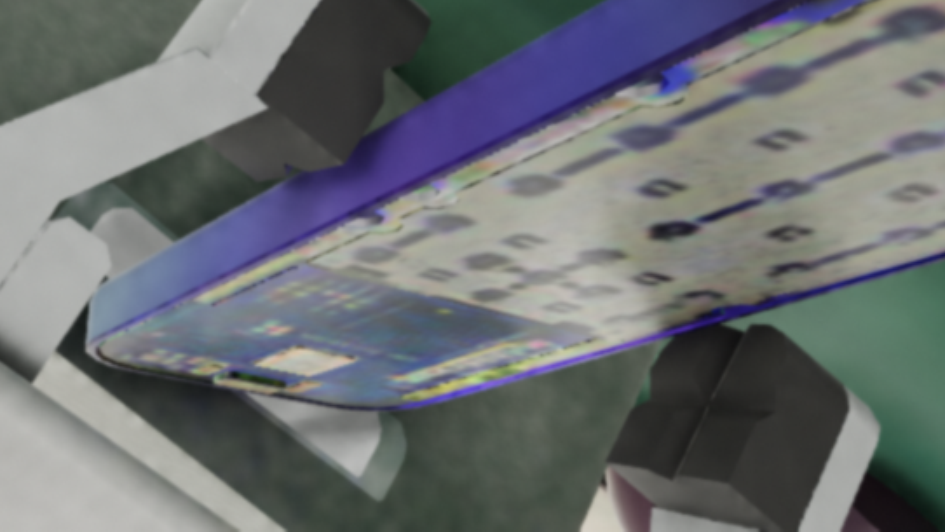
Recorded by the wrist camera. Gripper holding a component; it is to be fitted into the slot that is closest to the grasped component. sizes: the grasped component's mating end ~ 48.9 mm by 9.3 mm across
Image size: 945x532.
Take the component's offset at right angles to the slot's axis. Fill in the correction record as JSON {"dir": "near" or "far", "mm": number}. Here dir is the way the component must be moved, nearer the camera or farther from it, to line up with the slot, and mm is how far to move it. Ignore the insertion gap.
{"dir": "far", "mm": 2.3}
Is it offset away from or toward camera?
Toward
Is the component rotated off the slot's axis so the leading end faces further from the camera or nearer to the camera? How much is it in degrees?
nearer, 6°
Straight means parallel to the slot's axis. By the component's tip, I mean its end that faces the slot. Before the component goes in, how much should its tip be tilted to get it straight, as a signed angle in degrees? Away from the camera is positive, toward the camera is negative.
+6°
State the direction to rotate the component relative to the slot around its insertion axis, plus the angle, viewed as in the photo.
clockwise, 27°
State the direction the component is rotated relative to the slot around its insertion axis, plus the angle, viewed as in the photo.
counterclockwise, 27°
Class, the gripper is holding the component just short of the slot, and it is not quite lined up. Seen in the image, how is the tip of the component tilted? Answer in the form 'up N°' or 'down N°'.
down 5°
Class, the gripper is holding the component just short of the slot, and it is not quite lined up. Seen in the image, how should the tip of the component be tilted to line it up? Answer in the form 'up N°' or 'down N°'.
up 5°
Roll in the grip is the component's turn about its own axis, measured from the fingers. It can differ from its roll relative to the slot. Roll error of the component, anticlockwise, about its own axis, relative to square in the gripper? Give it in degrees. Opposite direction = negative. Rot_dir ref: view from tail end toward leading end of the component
25
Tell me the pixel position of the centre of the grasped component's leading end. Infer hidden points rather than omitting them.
(234, 361)
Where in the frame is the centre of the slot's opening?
(239, 342)
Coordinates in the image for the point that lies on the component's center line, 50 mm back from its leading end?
(496, 260)
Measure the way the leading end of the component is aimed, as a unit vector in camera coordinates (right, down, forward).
[-0.55, 0.32, 0.77]
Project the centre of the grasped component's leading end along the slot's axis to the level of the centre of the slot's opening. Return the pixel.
(227, 363)
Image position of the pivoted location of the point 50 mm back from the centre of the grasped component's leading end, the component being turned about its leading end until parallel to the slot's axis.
(467, 314)
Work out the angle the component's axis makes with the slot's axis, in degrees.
8°
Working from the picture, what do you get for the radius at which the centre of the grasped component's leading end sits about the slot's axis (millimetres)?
3.3 mm
